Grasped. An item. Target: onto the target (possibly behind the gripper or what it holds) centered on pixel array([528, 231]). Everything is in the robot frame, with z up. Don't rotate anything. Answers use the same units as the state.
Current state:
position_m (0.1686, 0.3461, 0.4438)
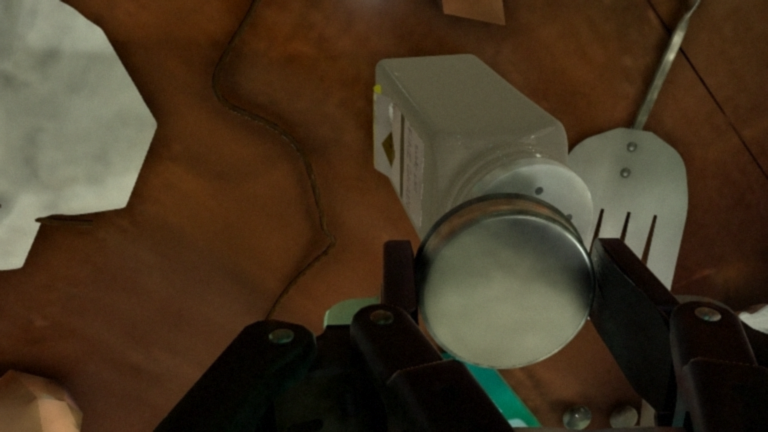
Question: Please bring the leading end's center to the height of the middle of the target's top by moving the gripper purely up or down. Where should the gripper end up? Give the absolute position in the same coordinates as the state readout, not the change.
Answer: (0.1686, 0.3461, 0.4325)
